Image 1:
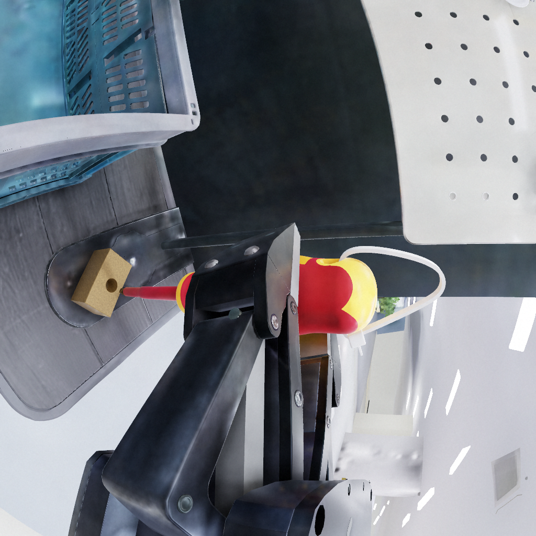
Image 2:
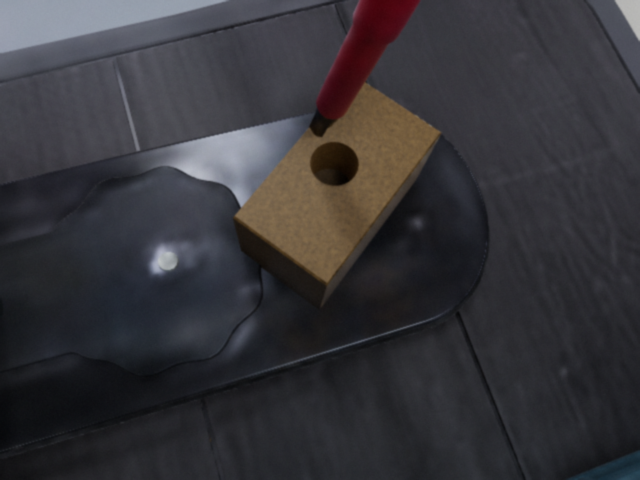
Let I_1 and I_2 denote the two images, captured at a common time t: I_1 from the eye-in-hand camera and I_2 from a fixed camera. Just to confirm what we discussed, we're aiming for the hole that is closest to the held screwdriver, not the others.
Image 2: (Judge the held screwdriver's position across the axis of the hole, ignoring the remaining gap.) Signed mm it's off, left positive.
6 mm
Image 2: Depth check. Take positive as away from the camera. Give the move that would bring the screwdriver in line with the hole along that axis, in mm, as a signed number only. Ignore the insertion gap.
-5
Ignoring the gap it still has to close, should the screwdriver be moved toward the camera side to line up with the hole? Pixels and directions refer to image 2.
Yes
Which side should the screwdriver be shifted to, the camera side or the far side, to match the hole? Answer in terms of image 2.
The camera side, 5 mm.
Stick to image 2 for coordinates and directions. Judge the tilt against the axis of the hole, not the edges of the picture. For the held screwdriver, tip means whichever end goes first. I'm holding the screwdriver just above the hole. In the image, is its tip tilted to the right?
No
